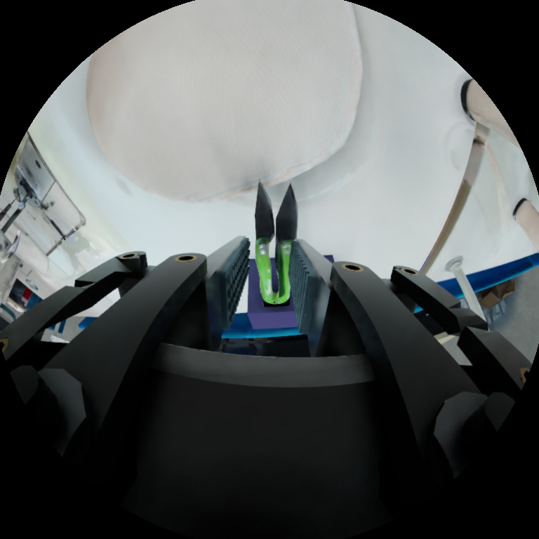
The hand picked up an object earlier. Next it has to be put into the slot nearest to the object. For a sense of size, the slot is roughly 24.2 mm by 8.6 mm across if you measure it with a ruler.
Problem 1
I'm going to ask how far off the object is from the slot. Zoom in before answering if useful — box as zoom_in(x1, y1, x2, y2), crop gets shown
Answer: zoom_in(220, 220, 330, 330)
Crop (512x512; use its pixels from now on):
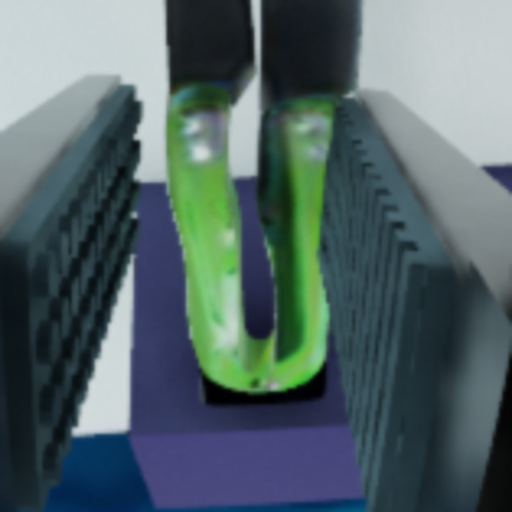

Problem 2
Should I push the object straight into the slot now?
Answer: Not yet. Swing the object's back end 2.6 deg nearer to the camera, pivoting on its leading end. Then guide it straight in.

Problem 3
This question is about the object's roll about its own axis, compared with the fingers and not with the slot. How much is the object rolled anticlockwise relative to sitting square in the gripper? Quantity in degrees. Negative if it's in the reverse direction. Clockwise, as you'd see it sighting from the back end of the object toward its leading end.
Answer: +2.2

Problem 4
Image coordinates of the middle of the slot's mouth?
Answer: [263, 384]

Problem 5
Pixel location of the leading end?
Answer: [263, 375]

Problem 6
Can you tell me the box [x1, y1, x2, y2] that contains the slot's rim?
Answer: [198, 361, 327, 406]

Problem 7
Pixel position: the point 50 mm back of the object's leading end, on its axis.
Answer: [255, 195]

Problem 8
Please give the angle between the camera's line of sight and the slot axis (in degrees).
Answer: 26.6 deg

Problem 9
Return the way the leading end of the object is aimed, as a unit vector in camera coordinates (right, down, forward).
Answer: [0.05, 0.63, 0.78]

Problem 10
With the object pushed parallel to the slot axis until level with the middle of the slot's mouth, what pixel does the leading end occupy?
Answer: [263, 384]
